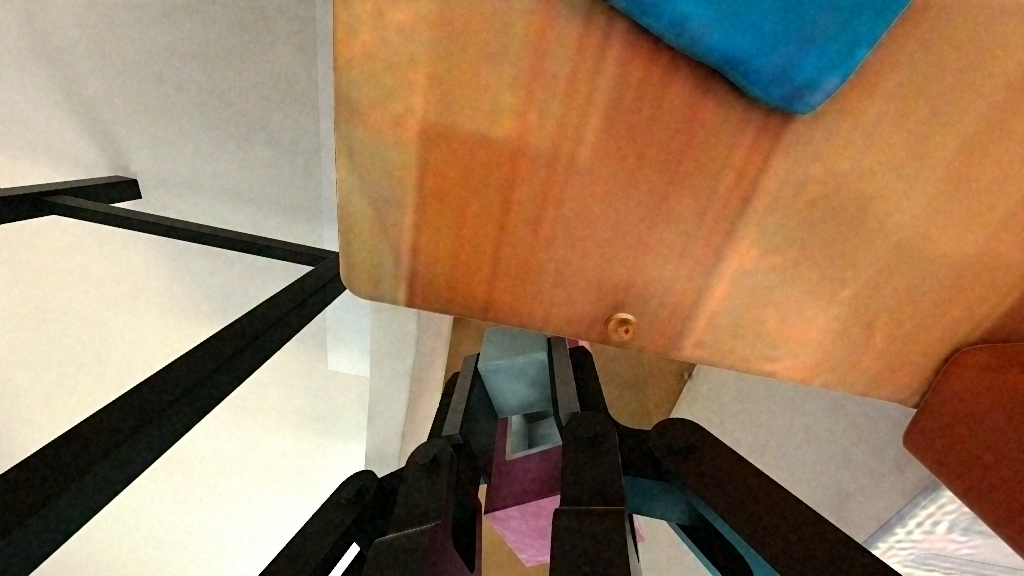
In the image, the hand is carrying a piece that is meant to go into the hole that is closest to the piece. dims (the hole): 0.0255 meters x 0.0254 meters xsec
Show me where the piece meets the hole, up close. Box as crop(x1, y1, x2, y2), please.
crop(450, 290, 620, 460)
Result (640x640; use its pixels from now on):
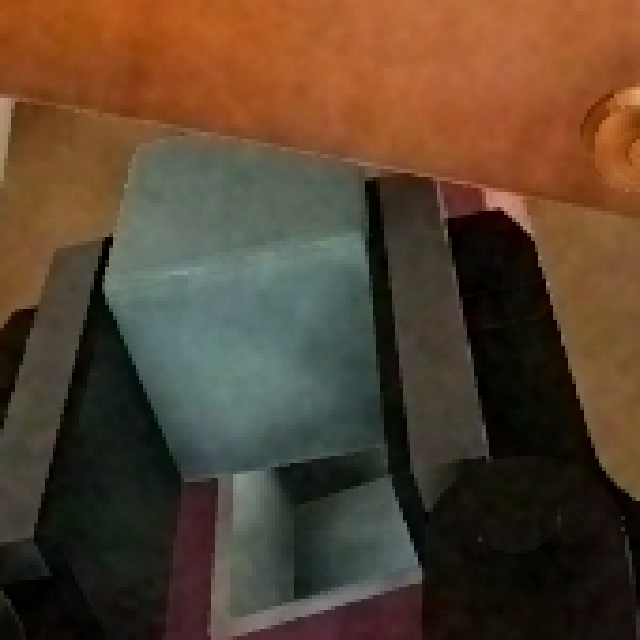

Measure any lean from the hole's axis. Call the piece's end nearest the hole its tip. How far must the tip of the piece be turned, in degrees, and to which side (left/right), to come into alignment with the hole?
9 degrees, right

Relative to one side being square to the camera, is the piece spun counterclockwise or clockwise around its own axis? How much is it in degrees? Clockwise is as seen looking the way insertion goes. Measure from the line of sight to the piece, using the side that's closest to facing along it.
Clockwise, 13°
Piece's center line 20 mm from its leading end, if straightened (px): [216, 228]
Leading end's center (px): [304, 377]
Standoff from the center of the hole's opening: 0.7 cm

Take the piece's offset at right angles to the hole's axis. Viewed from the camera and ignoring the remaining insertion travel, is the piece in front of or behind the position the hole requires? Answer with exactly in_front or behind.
behind

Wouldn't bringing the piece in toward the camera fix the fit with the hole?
Yes
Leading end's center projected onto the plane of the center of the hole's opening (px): [334, 426]
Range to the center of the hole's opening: 13.4 cm
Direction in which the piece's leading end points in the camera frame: [0.29, 0.88, 0.39]
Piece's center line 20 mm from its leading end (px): [248, 217]
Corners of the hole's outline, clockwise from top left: [238, 417], [455, 343], [488, 542], [226, 621]
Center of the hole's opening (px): [349, 473]
